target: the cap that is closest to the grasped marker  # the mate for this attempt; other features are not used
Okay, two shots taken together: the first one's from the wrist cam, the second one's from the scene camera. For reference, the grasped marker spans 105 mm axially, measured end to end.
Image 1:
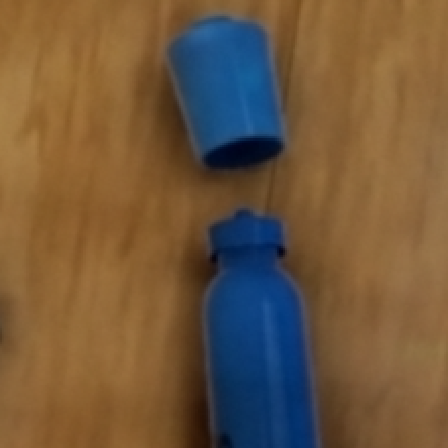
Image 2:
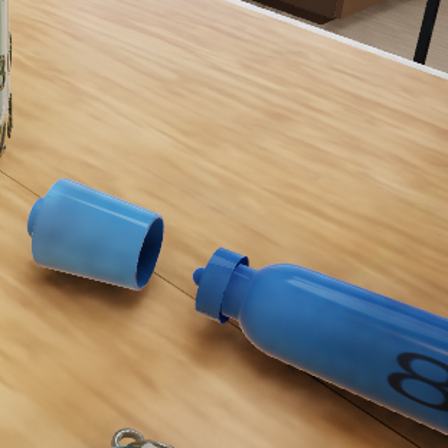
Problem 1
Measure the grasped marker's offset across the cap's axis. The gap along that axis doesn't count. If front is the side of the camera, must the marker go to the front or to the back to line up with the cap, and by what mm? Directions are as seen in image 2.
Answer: To the back, 1.7 mm.
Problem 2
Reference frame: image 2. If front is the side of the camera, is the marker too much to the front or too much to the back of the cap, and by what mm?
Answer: Too much to the front, 1.7 mm.
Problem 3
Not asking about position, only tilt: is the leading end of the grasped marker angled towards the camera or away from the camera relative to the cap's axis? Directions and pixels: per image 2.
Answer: Away
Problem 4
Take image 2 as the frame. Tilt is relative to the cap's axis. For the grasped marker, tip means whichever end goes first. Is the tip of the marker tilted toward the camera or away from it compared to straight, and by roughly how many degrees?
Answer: Away from the camera, 4.4°
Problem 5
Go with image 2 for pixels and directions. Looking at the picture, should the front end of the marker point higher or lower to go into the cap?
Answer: lower
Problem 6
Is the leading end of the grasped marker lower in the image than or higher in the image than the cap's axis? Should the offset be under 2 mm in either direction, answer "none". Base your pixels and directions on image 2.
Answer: none
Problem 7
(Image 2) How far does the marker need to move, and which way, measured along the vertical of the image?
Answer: 1.3 mm toward the top
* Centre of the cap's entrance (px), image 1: [243, 153]
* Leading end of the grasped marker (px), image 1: [242, 207]
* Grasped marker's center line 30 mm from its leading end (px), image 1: [260, 383]
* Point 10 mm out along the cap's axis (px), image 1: [255, 208]
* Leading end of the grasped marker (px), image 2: [193, 273]
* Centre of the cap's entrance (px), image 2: [150, 252]
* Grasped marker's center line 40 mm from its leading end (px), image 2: [413, 361]
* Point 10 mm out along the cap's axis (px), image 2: [199, 268]
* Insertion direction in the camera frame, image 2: [-0.89, -0.24, 0.39]
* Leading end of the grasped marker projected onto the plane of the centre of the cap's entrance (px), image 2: [145, 258]
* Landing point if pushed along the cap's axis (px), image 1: [230, 155]
